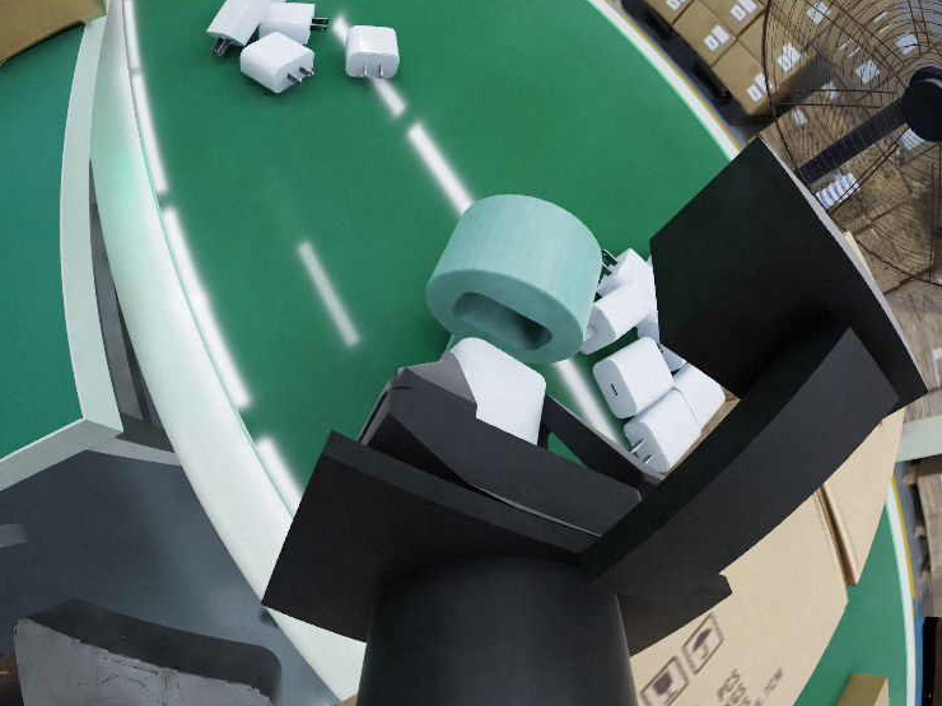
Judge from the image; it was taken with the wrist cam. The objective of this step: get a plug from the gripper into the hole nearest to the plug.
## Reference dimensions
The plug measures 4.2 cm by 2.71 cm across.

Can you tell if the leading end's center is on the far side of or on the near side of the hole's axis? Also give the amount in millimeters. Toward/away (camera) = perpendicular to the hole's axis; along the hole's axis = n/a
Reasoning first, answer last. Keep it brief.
Leading end at (494, 371), hole at (501, 323)
Gap along the axis ≈ 21.5 mm
Pushed straight in, it lands at (510, 328)
Its miss has a component of 1.9 px to the far side
Scale that way ≈ 1.07 px/mm
Offset = 1.9 / 1.07 = 1.8 mm
Final answer: 1.8 mm to the far side
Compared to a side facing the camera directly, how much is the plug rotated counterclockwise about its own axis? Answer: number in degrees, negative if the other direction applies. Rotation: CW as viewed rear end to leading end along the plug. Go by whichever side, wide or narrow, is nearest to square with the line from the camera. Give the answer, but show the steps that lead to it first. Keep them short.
Across its leading end, its midline runs from (452, 346) to (534, 394)
Square to the camera, that would run from (446, 359) to (543, 383)
So it's rolled about 26° clockwise
Final answer: -26
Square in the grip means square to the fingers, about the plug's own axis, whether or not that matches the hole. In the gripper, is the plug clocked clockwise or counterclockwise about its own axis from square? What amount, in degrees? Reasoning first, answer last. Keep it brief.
Across its leading end, its midline runs from (452, 346) to (534, 394)
Square in the fingers, that would run from (450, 349) to (536, 392)
So it's rolled about 5° clockwise
Final answer: 5 degrees clockwise
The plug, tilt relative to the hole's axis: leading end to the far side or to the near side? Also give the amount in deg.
16 degrees to the far side
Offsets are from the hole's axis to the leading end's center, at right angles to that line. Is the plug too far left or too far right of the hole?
right
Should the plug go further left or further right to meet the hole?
left
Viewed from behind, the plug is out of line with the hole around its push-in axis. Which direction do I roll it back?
Counterclockwise
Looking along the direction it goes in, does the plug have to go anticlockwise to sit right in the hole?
Yes
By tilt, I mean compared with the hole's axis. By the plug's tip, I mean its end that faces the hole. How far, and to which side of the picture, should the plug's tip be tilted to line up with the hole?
5° to the right
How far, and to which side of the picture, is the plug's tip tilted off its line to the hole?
5° to the left
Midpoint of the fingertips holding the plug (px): (491, 386)
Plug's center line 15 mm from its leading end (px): (487, 400)
